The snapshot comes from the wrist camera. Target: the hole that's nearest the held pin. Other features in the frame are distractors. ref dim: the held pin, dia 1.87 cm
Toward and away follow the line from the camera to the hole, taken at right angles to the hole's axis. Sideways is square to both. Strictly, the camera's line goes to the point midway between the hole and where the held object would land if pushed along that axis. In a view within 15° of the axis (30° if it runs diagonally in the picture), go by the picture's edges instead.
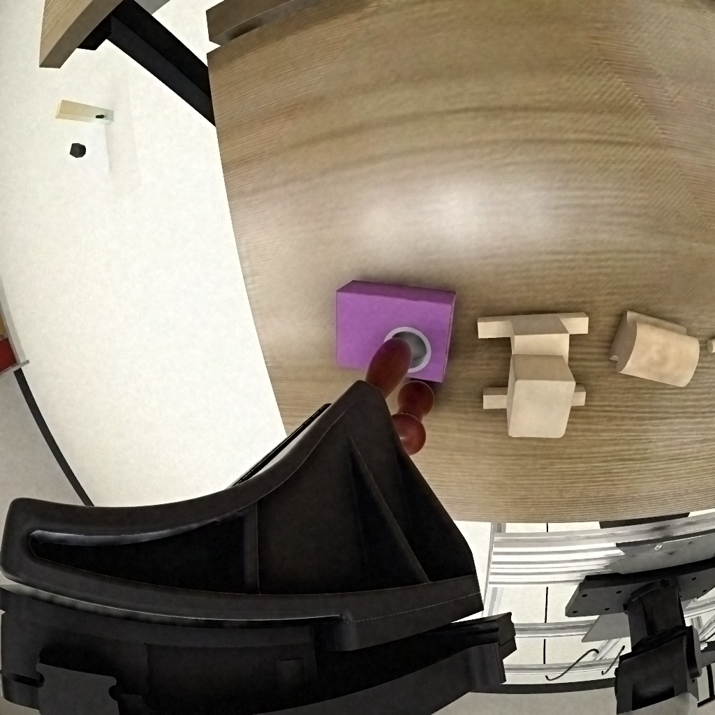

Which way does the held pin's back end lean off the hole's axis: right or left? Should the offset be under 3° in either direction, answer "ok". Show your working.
Leading end at (397, 351)
30 mm back along its center line: (383, 376)
If it were straight, that would be at (383, 376)
The difference has a component of 0.0 px right
At about 2.14 px/mm, that's 0.0 / 2.14 = 0.0 mm
Its back end leans asin(0.0 / 30) = 0° that way
Answer: ok
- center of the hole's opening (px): (406, 350)
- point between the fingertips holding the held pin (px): (349, 397)
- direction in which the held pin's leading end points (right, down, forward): [0.32, -0.41, 0.85]
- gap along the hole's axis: 8.6 mm
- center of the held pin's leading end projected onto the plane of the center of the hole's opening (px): (401, 345)
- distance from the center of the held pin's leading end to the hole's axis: 4.2 mm
